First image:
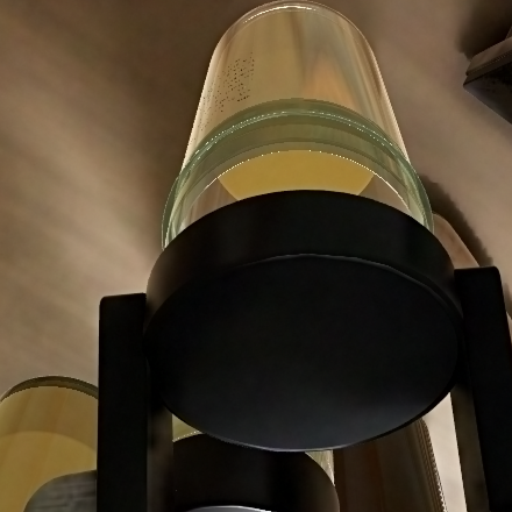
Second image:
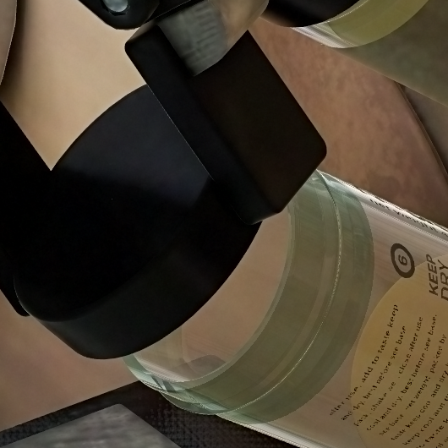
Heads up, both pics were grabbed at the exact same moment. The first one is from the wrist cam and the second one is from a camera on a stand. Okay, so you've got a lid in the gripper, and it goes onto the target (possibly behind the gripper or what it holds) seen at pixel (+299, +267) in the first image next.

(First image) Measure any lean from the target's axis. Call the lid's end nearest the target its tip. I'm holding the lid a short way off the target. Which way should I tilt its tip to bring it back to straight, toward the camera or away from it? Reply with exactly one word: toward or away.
away
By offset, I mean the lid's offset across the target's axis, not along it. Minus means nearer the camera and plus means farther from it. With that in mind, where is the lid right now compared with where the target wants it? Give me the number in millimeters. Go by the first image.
+3.3 mm
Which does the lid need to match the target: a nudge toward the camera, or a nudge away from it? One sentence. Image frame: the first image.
It needs a nudge toward the camera.
